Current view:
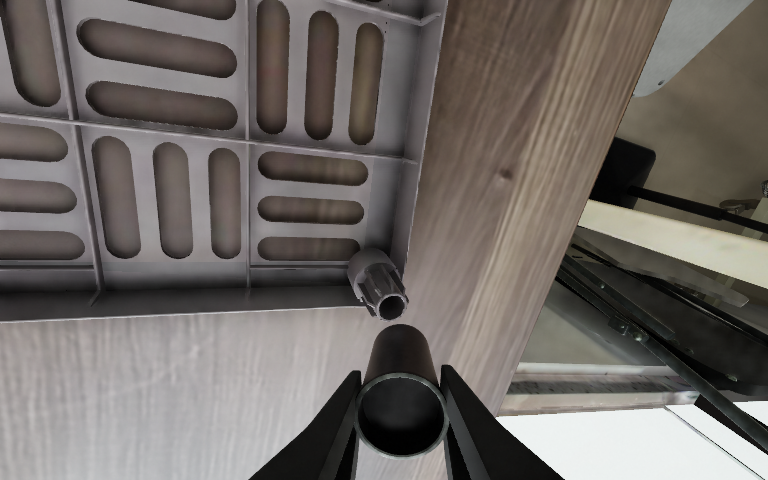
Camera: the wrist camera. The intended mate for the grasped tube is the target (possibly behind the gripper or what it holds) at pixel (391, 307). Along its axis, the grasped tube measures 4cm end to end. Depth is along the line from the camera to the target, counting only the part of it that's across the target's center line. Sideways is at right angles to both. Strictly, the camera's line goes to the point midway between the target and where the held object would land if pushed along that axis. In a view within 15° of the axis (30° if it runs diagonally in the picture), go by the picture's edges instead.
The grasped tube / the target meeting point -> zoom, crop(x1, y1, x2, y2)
crop(310, 230, 540, 460)
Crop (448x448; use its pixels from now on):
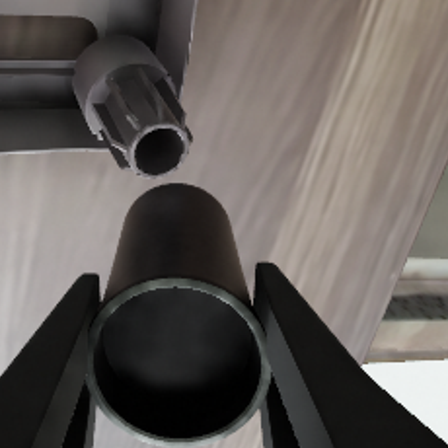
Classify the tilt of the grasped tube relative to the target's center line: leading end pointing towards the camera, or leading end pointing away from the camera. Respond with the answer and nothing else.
away
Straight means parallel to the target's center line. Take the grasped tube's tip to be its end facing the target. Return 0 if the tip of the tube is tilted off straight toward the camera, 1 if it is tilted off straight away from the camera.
1
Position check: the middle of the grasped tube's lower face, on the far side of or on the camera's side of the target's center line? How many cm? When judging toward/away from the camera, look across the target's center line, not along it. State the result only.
1.14 cm to the far side
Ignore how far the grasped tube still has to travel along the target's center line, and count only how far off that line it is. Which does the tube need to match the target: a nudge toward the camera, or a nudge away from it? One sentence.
It needs a nudge toward the camera.
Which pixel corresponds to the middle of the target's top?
[159, 151]
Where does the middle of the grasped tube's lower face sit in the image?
[177, 231]
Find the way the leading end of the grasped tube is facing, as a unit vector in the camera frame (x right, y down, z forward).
[0.05, -0.16, 0.99]
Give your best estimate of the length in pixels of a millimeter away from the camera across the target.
3.7
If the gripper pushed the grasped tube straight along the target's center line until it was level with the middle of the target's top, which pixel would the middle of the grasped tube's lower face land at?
[159, 199]
